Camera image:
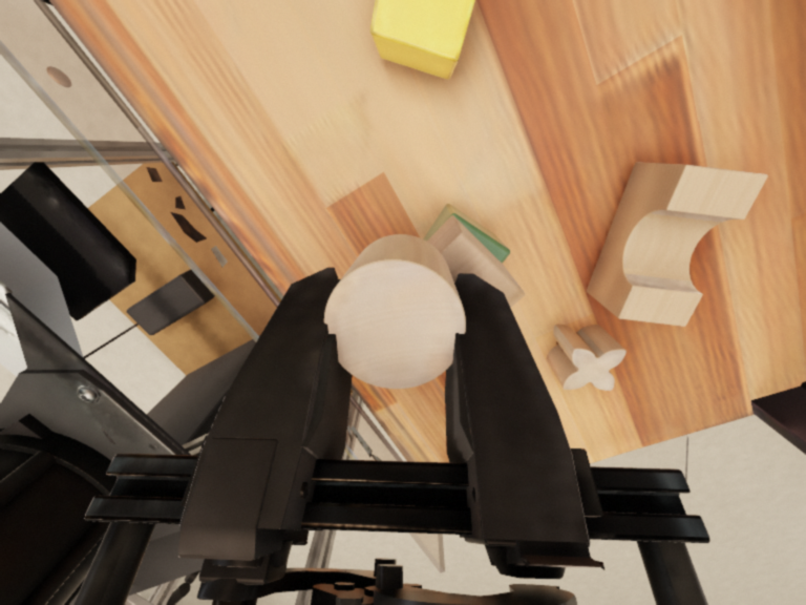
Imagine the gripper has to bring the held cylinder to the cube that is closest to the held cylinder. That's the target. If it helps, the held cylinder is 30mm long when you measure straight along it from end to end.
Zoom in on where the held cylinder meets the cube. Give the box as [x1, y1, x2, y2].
[180, 50, 540, 410]
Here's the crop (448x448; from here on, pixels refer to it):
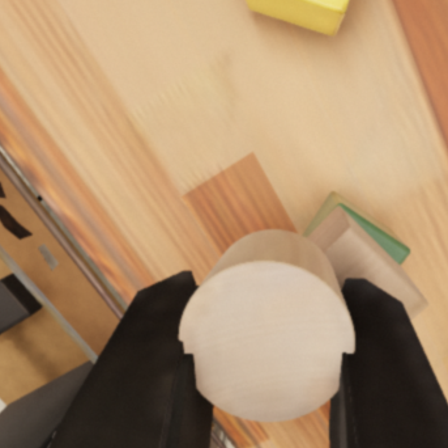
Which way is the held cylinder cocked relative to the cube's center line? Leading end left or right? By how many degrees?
left, 0.8°
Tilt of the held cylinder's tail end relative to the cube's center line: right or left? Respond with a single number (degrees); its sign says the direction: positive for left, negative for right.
-0.8
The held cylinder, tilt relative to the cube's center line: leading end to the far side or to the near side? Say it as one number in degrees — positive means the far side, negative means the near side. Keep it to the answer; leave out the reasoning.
4.4
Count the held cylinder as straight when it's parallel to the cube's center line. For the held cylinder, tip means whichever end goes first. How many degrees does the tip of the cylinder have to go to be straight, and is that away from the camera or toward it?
4.4°, toward the camera
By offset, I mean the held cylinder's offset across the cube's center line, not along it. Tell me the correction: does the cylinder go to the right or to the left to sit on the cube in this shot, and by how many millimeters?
To the right, 18 millimeters
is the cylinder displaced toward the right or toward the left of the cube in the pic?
toward the left
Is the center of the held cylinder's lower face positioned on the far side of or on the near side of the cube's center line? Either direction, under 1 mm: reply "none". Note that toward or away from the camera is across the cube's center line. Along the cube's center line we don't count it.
near side
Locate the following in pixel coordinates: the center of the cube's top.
(349, 306)
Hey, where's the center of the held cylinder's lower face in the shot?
(274, 291)
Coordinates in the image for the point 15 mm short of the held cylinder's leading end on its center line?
(270, 314)
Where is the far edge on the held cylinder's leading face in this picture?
(282, 347)
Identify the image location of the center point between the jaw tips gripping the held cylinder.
(272, 312)
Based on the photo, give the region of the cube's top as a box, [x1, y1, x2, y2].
[269, 225, 431, 374]
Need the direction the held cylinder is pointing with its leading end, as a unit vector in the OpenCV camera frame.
[0.04, -0.35, 0.94]
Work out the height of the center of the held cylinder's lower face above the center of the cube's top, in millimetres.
12 mm
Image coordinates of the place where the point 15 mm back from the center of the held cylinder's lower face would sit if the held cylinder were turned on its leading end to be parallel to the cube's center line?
(270, 320)
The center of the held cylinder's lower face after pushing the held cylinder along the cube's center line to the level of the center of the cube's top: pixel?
(276, 274)
